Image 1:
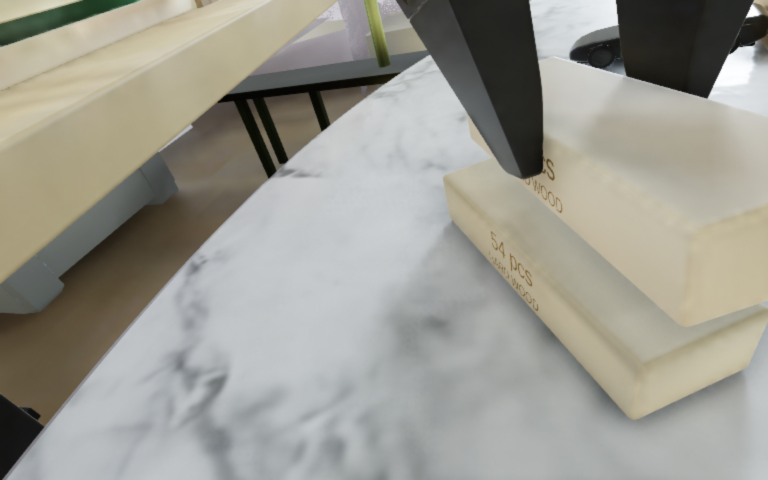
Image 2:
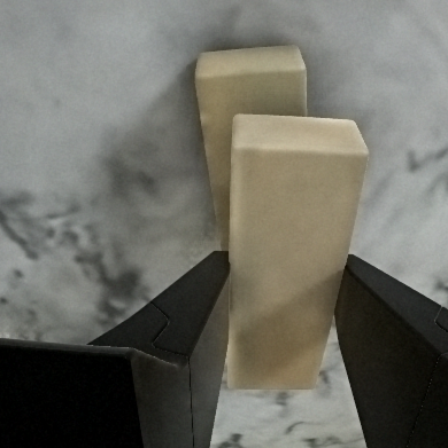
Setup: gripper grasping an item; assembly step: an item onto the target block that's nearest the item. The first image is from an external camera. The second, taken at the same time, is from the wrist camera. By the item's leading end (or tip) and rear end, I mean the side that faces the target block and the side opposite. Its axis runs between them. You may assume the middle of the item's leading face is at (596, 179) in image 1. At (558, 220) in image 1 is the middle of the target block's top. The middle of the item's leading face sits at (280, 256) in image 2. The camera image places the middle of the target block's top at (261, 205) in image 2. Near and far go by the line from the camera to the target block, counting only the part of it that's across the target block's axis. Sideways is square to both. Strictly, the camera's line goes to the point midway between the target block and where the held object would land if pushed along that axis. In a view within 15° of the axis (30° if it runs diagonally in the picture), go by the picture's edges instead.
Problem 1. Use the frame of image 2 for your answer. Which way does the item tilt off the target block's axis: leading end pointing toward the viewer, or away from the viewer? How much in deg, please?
away, 4°
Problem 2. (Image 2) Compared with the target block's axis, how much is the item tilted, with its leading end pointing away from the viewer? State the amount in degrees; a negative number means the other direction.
4
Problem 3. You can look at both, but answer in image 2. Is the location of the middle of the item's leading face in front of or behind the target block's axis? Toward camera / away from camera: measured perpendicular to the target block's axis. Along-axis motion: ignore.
behind
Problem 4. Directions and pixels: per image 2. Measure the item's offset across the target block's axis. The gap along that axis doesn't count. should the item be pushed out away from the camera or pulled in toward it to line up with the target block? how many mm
pulled in toward the camera, 6.6 mm
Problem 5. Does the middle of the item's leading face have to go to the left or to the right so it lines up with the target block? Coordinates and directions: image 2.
left
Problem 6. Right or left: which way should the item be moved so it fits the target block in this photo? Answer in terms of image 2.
left
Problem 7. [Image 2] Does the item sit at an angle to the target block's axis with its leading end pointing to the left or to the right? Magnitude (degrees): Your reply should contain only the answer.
right, 1°
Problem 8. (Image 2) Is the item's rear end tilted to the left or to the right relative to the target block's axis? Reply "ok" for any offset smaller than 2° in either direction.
ok
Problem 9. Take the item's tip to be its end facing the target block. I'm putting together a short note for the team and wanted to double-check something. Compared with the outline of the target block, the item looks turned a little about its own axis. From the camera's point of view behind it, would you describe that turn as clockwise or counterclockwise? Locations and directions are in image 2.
Clockwise
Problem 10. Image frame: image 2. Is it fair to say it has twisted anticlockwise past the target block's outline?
No
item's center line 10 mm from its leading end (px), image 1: (596, 130)
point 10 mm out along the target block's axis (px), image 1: (558, 182)
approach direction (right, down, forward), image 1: [0.24, 0.78, 0.58]
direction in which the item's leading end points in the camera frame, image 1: [0.27, 0.80, 0.53]
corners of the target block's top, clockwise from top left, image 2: (192, 75), (307, 65), (308, 296), (229, 302)
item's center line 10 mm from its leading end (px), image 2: (283, 284)
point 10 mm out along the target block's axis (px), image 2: (263, 231)
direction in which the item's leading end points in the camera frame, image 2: [-0.02, -0.63, 0.77]
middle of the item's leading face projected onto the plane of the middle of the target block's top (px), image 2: (277, 223)
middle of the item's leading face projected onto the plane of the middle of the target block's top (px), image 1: (593, 229)
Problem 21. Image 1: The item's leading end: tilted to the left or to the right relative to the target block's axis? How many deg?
right, 3°
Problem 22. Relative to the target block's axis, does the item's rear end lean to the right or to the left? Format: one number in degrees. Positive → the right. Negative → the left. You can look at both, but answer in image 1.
-3
